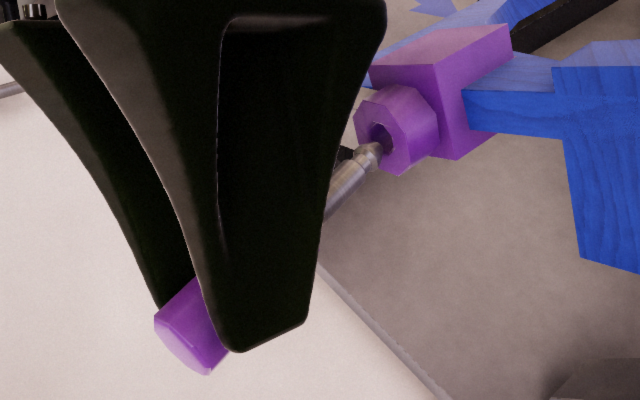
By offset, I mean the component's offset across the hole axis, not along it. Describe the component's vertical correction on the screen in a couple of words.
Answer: Move it up

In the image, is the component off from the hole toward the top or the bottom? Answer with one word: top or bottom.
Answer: bottom

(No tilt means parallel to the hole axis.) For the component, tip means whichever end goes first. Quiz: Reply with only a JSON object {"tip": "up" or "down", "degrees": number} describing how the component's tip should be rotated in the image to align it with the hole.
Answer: {"tip": "down", "degrees": 10}

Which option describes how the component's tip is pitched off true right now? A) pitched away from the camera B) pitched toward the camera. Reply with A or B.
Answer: A

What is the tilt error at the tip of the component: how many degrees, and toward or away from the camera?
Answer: 9° away from the camera

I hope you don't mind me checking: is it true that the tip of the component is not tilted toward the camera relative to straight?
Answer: Yes
